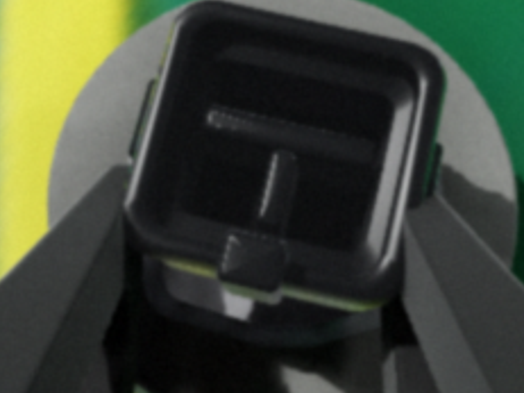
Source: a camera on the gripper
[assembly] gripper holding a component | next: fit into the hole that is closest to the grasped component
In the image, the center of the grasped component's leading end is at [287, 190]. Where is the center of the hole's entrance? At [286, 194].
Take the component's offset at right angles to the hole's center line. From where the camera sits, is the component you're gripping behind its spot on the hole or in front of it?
In front

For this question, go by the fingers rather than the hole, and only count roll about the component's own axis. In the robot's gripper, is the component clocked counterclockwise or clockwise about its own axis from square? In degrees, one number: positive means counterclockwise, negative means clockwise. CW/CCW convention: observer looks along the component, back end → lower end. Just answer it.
-13

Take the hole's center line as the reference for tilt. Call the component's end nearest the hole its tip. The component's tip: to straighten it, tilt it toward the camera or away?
Toward, by 7°.

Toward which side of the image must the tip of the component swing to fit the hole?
Left

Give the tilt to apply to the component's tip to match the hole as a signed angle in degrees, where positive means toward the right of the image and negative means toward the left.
-4°

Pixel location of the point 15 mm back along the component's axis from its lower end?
[286, 163]

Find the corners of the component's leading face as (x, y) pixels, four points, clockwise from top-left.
[208, 69], [416, 116], [372, 316], [154, 263]

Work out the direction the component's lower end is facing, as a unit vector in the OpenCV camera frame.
[0.02, 0.39, 0.92]

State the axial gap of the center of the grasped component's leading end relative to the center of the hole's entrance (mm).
3.8

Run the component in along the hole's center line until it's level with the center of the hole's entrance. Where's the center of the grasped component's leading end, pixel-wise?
[285, 199]
